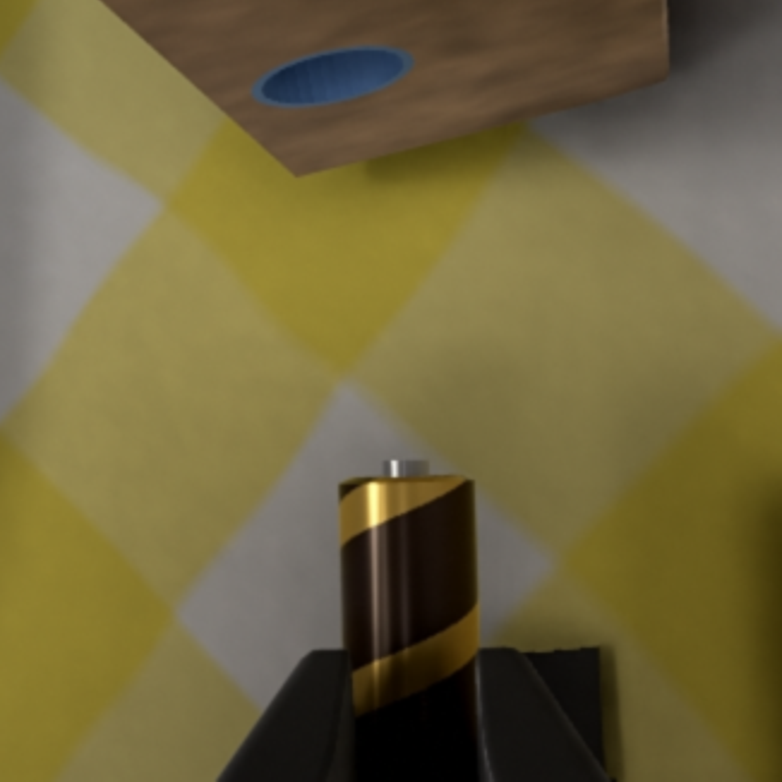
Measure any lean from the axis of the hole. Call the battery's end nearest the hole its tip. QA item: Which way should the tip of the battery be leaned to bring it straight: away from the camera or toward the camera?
The tip should be leaned 4° away from the camera.
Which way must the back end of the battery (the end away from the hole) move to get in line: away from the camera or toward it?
Toward it
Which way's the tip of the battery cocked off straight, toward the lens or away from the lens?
Toward
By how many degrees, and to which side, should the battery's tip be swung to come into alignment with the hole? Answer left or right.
10 degrees, left
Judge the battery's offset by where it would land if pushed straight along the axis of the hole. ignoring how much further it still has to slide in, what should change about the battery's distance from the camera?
make it farther
